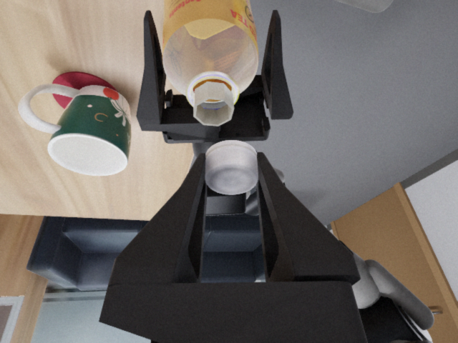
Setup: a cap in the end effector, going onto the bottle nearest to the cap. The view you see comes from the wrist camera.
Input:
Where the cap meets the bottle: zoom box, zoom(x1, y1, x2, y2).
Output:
zoom(130, 40, 290, 200)
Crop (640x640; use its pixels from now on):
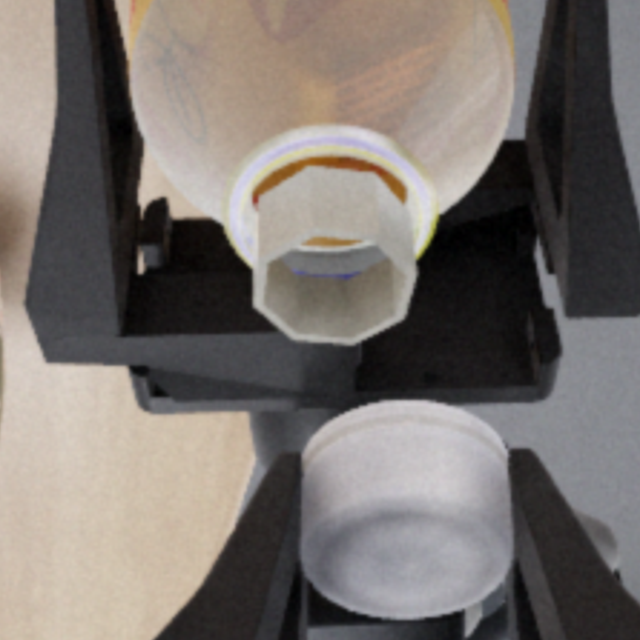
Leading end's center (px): [405, 474]
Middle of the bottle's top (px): [334, 290]
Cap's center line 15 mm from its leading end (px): [406, 559]
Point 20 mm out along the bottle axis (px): [339, 400]
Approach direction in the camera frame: [-0.07, -0.85, 0.52]
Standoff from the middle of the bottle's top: 23.3 mm
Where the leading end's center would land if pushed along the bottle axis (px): [394, 349]
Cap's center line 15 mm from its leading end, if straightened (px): [412, 565]
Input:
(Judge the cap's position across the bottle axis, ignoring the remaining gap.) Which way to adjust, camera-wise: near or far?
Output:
Near.
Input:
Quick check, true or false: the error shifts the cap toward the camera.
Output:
False
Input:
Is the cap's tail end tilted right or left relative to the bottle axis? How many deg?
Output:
Left, 3°
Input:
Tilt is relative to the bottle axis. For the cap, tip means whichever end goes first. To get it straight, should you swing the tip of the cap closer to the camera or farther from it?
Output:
closer
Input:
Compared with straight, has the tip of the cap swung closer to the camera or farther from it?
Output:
farther
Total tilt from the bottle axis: 7°
